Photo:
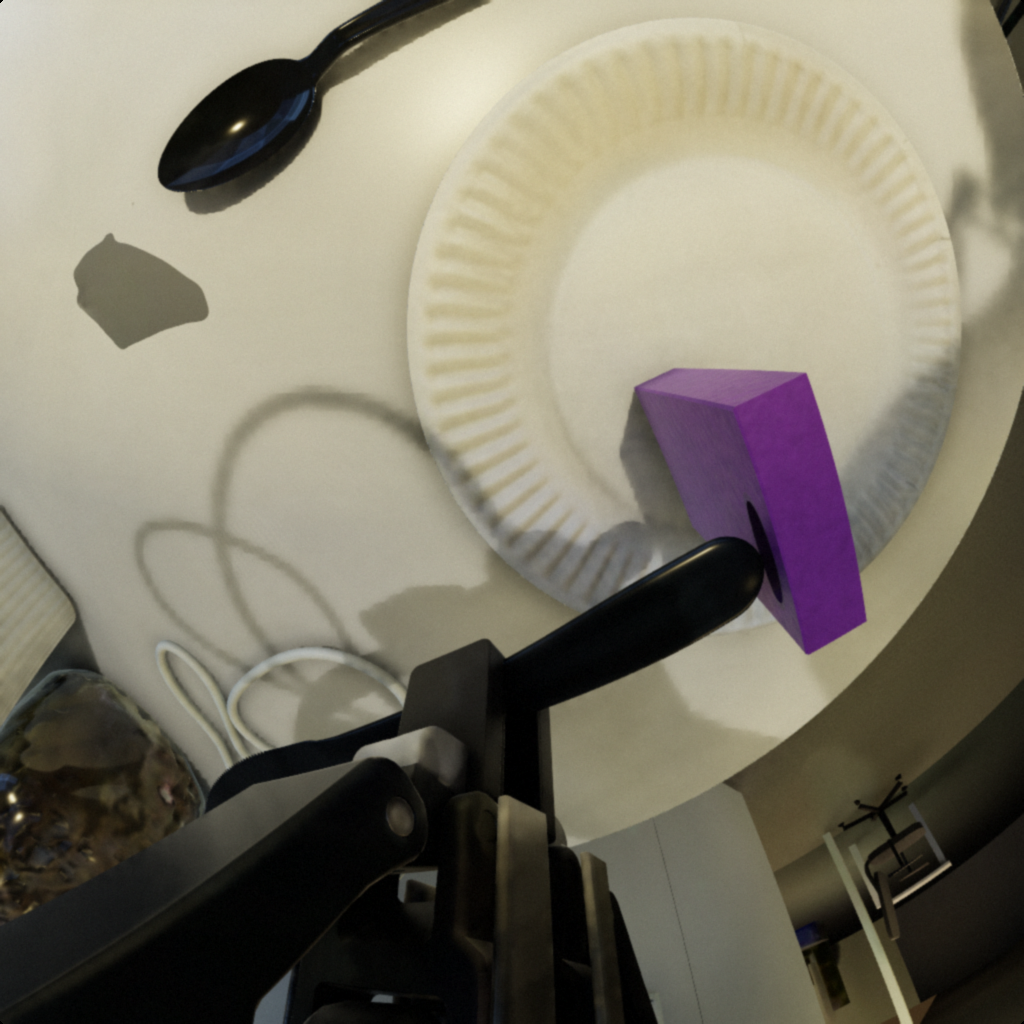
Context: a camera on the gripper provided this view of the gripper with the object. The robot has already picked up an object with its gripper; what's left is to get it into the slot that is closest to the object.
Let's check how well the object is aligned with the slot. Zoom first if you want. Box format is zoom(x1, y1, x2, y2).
zoom(480, 370, 850, 740)
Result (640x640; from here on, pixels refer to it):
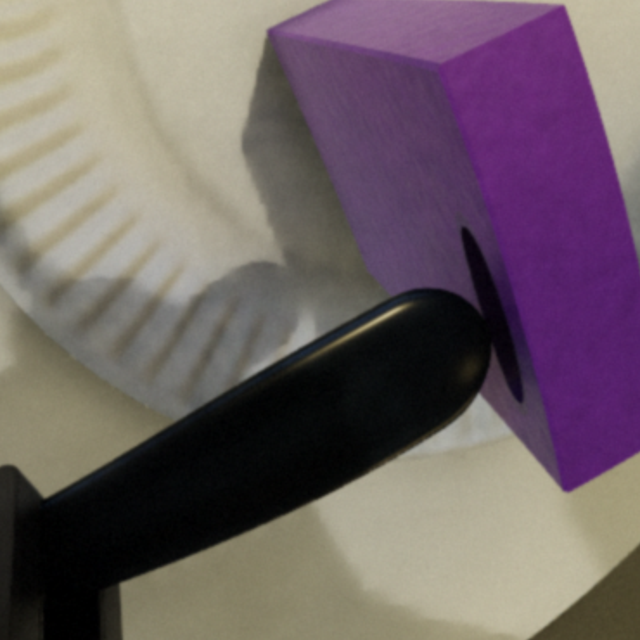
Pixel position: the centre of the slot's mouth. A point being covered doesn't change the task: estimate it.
[494, 319]
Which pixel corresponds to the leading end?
[484, 324]
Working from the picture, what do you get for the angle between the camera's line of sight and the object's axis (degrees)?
77 degrees
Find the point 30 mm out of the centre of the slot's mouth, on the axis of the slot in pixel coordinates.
[271, 427]
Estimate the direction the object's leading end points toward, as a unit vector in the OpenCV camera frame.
[0.85, -0.50, -0.16]
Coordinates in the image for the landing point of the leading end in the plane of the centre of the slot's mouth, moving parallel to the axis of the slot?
[491, 320]
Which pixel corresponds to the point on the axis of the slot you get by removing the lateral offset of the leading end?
[488, 322]
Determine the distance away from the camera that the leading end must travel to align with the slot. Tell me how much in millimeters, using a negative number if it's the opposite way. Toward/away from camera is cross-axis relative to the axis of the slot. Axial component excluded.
-1.9
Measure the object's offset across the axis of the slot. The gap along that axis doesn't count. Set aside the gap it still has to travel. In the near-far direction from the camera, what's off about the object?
It's too far from the camera.
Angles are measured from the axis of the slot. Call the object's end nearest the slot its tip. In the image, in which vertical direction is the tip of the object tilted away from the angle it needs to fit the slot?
Up
